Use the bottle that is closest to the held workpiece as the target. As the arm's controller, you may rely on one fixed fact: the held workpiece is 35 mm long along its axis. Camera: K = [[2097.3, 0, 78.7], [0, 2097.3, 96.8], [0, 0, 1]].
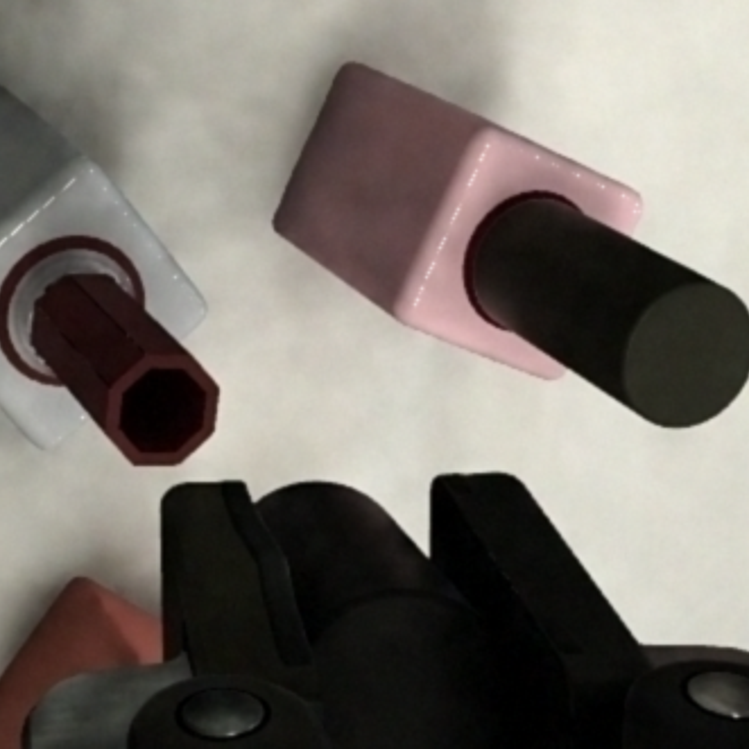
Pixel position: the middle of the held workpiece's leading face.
(313, 577)

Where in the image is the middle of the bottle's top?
(162, 410)

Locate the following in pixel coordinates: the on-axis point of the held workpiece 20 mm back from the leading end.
(360, 647)

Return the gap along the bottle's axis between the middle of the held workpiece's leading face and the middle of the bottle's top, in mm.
37 mm

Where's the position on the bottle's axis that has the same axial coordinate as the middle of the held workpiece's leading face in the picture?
(304, 562)

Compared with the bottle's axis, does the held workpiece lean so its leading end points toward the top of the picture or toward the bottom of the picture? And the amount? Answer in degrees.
down, 11°

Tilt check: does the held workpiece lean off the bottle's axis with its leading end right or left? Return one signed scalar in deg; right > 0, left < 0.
13

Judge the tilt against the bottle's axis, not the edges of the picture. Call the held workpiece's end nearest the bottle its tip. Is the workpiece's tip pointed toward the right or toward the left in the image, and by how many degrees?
Toward the right, 13°

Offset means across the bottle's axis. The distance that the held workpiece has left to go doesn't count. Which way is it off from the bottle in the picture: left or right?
Right

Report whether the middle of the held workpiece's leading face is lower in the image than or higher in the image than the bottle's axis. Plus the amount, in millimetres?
lower, 2 mm

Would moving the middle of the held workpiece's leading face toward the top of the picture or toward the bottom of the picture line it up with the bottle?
up

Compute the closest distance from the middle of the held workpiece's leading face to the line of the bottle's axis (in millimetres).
2 mm
